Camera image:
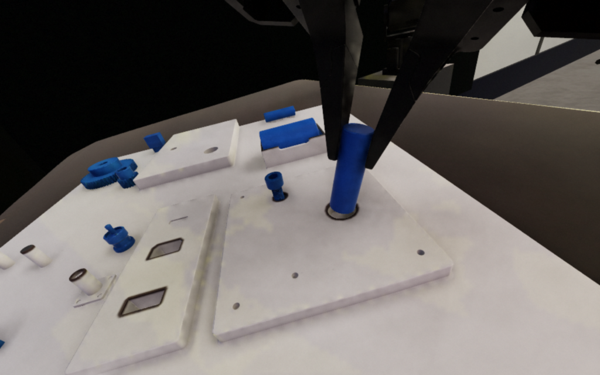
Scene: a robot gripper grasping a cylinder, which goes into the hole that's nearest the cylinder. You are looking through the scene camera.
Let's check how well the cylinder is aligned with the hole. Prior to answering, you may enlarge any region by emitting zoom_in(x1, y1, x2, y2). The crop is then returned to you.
zoom_in(250, 90, 410, 250)
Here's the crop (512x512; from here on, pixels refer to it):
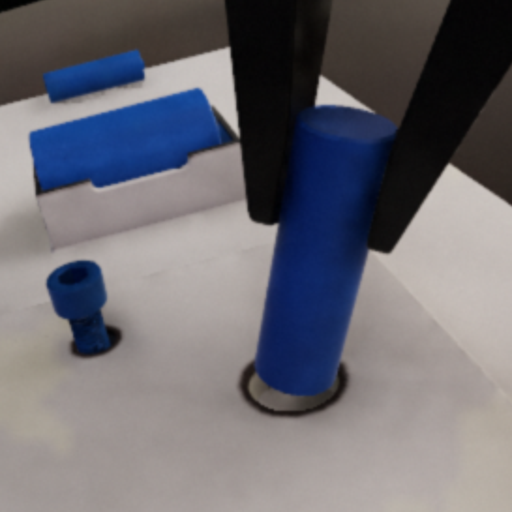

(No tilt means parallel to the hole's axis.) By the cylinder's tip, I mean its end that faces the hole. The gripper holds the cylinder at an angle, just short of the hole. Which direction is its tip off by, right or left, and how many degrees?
Left, 15 degrees

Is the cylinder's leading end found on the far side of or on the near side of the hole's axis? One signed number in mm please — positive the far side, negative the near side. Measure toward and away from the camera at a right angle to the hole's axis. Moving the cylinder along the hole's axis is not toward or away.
-4.6

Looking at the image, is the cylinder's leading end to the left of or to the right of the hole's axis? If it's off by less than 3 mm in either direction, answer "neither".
neither

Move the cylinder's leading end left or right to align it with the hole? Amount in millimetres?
0.5 mm left
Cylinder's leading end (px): [294, 370]
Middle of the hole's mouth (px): [292, 379]
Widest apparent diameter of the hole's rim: 91 px
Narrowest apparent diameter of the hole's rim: 59 px
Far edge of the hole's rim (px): [289, 351]
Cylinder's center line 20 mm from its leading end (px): [313, 282]
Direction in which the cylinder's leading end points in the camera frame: [-0.06, 0.82, 0.57]
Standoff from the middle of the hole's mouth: 6.1 mm
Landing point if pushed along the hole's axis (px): [297, 394]
